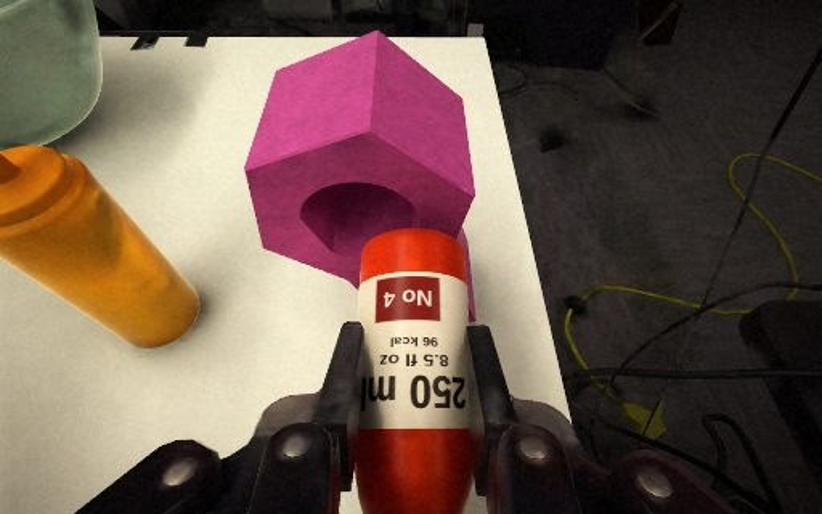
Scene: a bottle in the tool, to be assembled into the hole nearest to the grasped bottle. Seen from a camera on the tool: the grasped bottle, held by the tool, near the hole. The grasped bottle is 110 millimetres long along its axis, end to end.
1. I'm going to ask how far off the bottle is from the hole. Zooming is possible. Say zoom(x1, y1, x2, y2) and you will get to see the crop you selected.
zoom(200, 54, 660, 514)
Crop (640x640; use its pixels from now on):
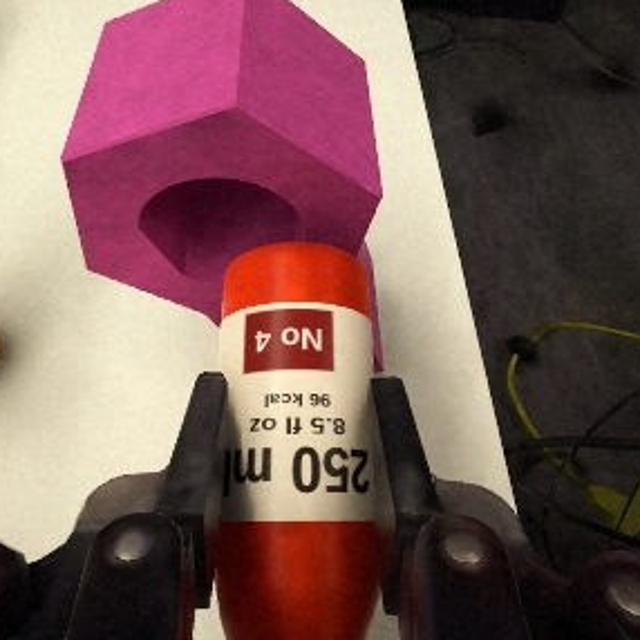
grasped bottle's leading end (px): (295, 268)
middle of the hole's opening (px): (222, 237)
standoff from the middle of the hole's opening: 4 mm
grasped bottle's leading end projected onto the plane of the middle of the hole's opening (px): (295, 254)
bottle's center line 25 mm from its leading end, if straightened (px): (296, 367)
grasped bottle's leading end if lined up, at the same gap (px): (221, 252)
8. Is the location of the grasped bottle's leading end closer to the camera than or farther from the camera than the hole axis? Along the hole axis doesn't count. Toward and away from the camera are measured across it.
farther
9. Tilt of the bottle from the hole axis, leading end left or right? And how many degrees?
1° left
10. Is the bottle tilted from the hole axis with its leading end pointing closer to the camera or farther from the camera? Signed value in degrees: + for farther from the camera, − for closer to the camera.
-11
